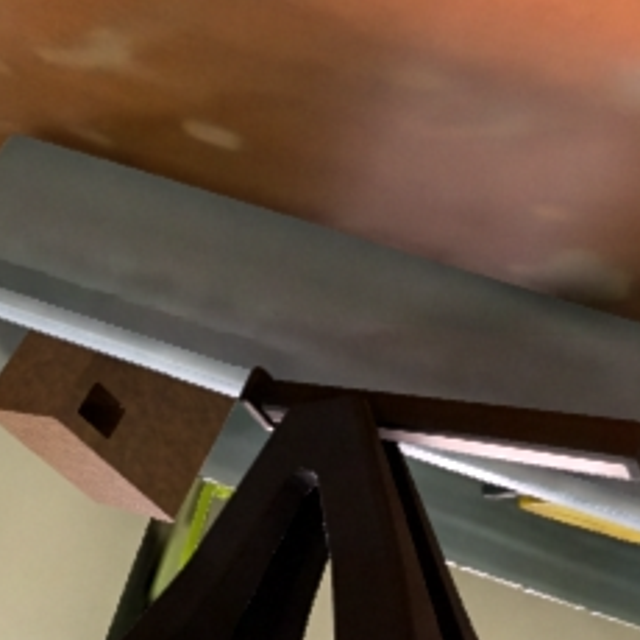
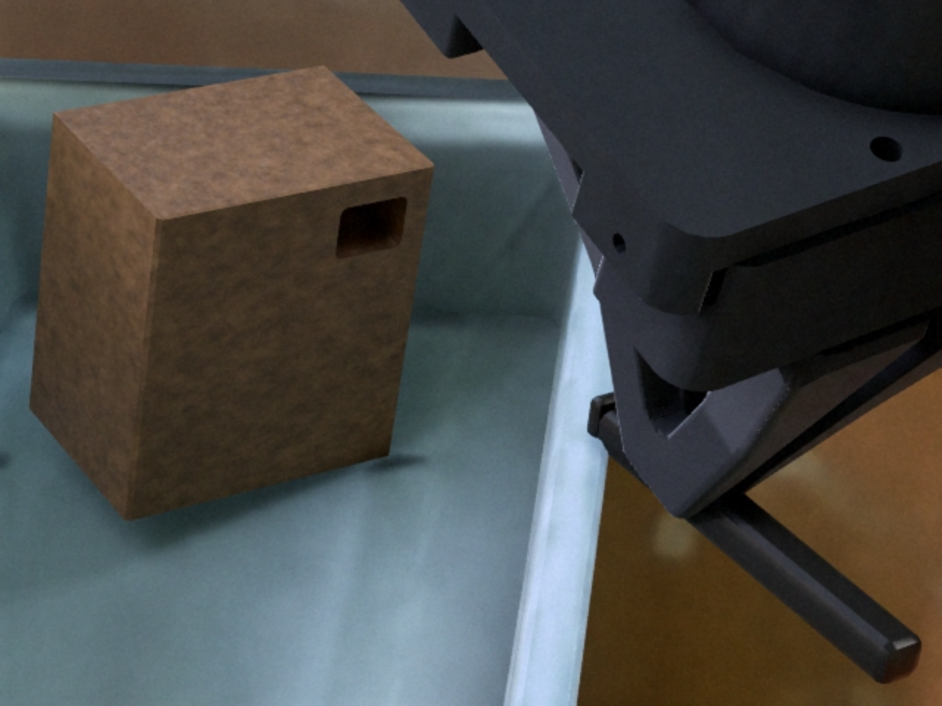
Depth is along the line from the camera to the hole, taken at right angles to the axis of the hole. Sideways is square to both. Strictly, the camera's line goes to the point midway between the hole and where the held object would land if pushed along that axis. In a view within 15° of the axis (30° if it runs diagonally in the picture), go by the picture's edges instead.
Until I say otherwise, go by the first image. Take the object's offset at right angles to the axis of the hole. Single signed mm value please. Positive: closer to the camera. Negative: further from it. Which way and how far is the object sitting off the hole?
7.0

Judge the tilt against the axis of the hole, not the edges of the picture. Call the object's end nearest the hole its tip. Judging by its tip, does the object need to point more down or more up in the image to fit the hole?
down

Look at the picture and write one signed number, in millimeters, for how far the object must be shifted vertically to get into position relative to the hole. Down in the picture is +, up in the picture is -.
+6.4 mm

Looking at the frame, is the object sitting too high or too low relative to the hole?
Too high

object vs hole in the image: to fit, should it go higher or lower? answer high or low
low

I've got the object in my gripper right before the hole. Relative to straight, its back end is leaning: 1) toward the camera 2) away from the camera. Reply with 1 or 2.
1

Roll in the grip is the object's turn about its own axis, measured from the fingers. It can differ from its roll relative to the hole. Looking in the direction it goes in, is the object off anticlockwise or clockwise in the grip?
clockwise

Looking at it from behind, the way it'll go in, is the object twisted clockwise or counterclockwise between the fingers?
clockwise
